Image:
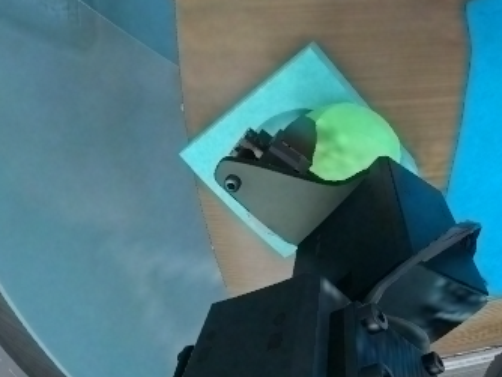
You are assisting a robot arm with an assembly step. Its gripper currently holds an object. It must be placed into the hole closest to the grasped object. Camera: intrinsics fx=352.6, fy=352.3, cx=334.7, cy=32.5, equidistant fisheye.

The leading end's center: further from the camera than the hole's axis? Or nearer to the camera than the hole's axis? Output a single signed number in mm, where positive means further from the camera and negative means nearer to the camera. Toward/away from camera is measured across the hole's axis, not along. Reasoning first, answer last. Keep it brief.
Leading end at (341, 157), hole at (303, 164)
Gap along the axis ≈ 2.7 mm
Pushed straight in, it lands at (341, 155)
Its miss has a component of 14.4 px nearer to the camera
Scale that way ≈ 1.54 px/mm
Offset = 14.4 / 1.54 = 9.4 mm
So: -9.4
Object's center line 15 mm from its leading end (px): (341, 170)
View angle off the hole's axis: 29°
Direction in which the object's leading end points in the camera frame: [0.02, -0.10, 0.99]
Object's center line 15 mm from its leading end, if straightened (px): (340, 170)
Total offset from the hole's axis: 22.3 mm
